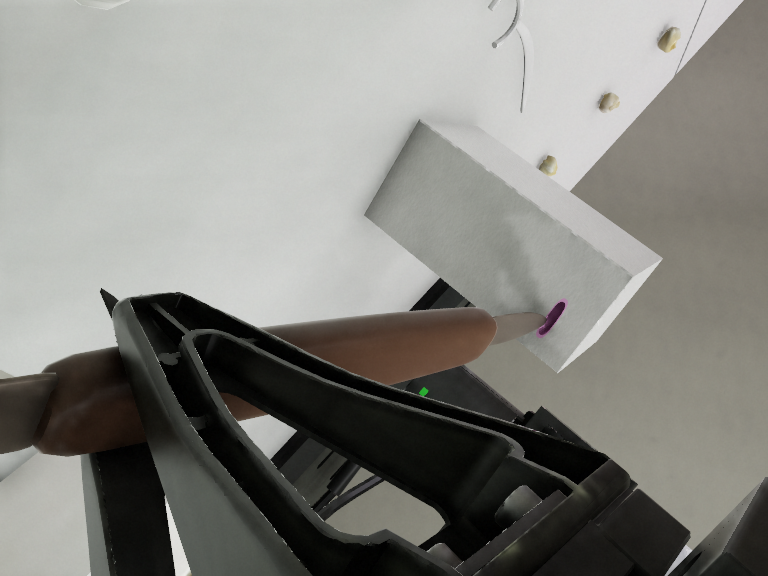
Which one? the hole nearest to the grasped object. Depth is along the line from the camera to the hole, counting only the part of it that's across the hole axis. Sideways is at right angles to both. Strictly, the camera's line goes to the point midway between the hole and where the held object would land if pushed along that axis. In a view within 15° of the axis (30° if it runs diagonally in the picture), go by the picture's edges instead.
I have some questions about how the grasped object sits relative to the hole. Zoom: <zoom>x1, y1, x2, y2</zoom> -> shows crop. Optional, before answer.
<zoom>470, 260, 570, 360</zoom>
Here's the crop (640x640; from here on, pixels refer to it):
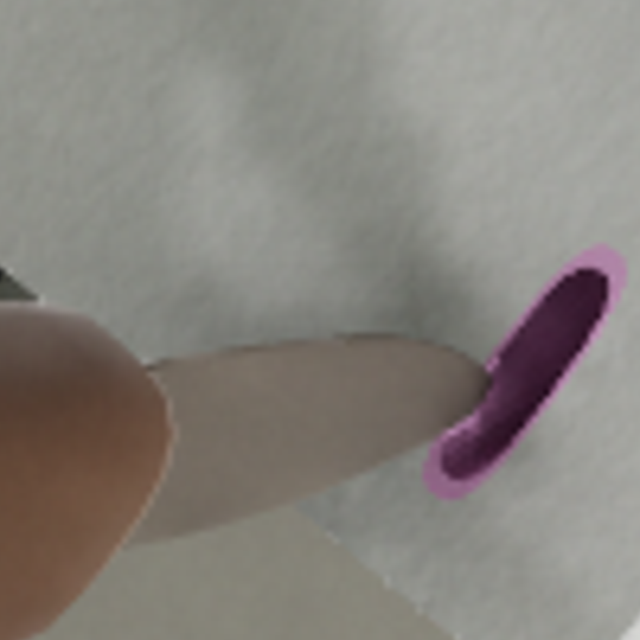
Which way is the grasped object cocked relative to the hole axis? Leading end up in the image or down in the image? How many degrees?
9 degrees down
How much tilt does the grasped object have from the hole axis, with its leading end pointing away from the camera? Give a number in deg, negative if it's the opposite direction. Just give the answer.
-4
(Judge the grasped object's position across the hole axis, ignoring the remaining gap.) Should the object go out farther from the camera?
No
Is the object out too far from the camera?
Yes
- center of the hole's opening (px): (523, 374)
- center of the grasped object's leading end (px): (478, 397)
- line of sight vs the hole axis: 20 degrees
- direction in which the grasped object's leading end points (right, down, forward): [0.60, -0.04, 0.80]
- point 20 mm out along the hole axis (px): (398, 448)
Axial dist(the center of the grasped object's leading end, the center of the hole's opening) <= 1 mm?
yes
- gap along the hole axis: 0.1 mm
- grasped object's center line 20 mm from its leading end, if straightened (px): (350, 472)
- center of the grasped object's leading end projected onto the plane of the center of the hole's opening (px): (479, 397)
